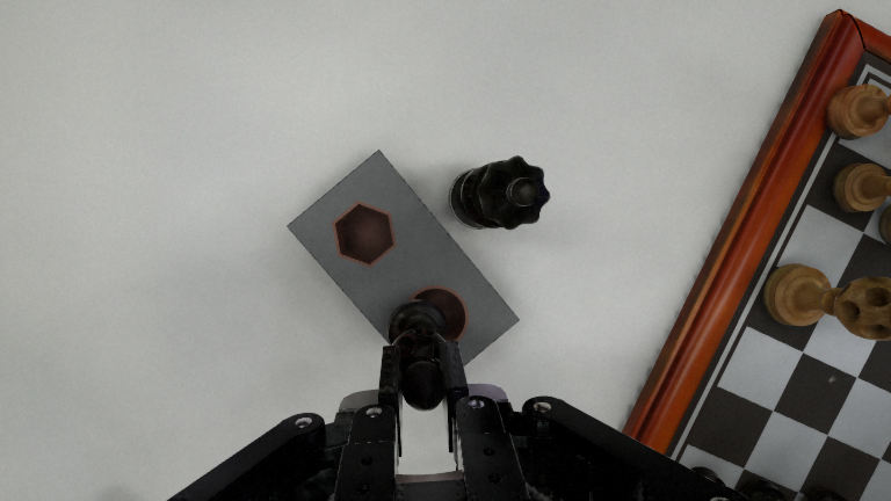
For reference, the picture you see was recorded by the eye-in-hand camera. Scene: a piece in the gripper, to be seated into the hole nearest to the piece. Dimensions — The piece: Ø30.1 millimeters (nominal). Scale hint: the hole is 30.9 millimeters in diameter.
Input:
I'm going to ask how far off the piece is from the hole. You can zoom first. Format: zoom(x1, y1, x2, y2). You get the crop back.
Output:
zoom(340, 240, 540, 440)
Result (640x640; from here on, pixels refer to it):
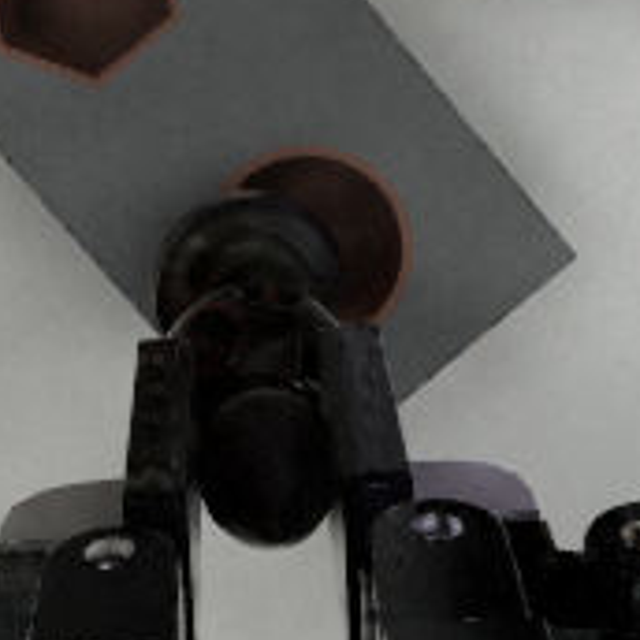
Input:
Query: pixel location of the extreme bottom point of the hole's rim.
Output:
(306, 345)
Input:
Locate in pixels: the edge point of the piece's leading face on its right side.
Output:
(345, 280)
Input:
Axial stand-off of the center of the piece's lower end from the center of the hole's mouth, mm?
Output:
Can't tell exactly when looking along the axis: about 0 to 9 mm. A side view would help.
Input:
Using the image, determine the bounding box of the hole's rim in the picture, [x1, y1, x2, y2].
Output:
[210, 155, 402, 345]
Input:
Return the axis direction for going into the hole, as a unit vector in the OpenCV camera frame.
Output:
[-0.06, -0.08, 0.99]
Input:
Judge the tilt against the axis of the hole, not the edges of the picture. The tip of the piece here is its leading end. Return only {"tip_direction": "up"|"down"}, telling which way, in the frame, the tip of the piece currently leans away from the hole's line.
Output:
{"tip_direction": "up"}
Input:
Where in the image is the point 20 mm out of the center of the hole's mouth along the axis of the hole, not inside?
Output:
(312, 281)
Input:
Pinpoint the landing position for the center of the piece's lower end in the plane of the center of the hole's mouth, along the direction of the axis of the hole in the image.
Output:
(249, 274)
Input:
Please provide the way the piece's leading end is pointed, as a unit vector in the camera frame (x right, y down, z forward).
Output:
[-0.07, -0.14, 0.99]
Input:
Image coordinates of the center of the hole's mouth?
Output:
(306, 250)
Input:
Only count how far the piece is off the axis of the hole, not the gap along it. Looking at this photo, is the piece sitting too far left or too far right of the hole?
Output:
It's sitting too far left.
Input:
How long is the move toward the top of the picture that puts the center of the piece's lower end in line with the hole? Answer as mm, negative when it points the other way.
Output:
3.8
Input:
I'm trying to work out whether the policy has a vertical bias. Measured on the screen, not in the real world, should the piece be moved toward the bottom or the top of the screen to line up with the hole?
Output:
Top
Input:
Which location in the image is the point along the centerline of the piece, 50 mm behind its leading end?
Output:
(253, 400)
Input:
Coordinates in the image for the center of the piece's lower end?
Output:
(249, 281)
